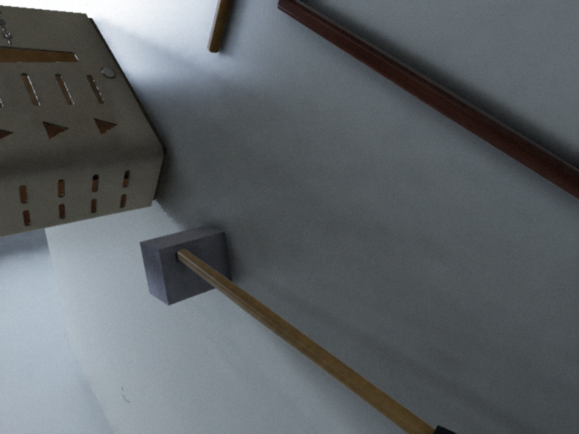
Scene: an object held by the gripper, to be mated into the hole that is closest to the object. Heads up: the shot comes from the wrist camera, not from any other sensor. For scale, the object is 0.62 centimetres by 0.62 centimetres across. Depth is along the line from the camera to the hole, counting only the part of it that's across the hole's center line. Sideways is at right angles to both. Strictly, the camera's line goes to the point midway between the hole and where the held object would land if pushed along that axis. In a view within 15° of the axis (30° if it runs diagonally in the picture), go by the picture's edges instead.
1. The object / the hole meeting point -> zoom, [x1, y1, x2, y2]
[140, 220, 240, 320]
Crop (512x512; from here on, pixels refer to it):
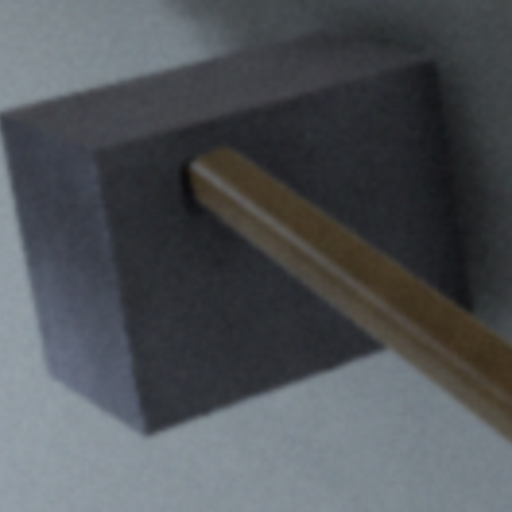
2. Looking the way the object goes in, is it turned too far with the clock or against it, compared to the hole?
Against it
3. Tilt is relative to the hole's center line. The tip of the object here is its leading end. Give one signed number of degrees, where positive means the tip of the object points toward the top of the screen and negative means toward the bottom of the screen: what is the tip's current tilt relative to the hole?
7
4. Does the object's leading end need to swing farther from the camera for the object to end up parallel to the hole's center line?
no
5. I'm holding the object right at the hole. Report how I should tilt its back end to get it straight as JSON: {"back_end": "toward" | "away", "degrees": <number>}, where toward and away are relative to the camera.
{"back_end": "away", "degrees": 2}
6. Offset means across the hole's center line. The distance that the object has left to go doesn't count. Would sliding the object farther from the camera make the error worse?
No
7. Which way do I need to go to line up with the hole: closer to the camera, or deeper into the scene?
Deeper into the scene.
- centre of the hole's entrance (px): (211, 183)
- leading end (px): (214, 174)
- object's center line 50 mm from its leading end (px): (384, 299)
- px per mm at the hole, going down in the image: 7.9
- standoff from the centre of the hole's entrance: 12 mm
